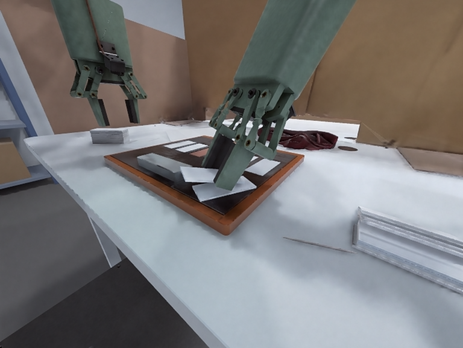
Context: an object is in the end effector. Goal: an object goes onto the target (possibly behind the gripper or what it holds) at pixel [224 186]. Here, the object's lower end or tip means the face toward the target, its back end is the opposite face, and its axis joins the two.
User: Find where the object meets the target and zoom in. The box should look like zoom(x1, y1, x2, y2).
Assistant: zoom(120, 100, 290, 270)
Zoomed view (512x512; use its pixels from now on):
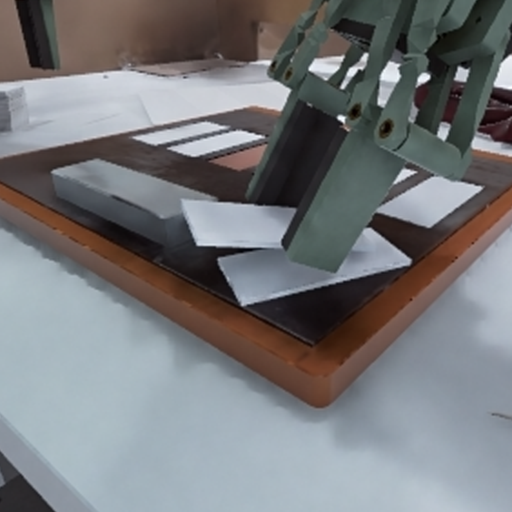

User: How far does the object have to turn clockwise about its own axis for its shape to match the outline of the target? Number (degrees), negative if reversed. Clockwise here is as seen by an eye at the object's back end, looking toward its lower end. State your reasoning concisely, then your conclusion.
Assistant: Across its lower end, its midline runs from (187, 223) to (355, 232)
Matched to the target, that would run from (188, 223) to (355, 231)
So it's rolled about 1° clockwise
=> -1

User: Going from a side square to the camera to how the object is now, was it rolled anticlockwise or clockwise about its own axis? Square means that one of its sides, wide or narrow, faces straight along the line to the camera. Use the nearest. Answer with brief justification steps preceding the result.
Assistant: Across its lower end, its midline runs from (187, 223) to (355, 232)
Square to the camera, that would run from (189, 206) to (366, 249)
So it's rolled about 26° anticlockwise
=> Anticlockwise

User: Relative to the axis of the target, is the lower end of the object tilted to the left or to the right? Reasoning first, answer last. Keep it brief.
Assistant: Lower end at (279, 228)
10 mm back along its center line: (285, 206)
If it were straight, that would be at (279, 205)
The difference has a component of 6.0 px to the right
At about 2.47 px/mm, that's 6.0 / 2.47 = 2.4 mm
Its back end leans asin(2.4 / 10) = 14° that way, so its lower end points to the left
=> Left

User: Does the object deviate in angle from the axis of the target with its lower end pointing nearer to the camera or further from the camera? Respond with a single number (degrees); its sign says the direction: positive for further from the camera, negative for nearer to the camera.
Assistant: -2

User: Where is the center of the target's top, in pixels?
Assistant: (315, 258)

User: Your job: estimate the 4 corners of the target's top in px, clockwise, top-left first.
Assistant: (216, 257), (370, 226), (412, 259), (240, 301)

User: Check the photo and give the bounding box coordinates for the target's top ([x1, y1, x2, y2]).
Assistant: [216, 226, 412, 301]

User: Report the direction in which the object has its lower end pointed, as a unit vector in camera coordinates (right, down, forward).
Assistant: [-0.26, 0.90, 0.36]

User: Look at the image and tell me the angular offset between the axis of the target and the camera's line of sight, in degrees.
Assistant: 61°

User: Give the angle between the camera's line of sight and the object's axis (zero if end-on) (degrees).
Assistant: 67°

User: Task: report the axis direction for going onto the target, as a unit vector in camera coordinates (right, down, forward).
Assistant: [-0.02, 0.91, 0.42]

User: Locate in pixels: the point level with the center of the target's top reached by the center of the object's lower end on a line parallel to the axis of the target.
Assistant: (280, 257)

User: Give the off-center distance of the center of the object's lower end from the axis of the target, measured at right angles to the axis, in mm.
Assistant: 14.8 mm
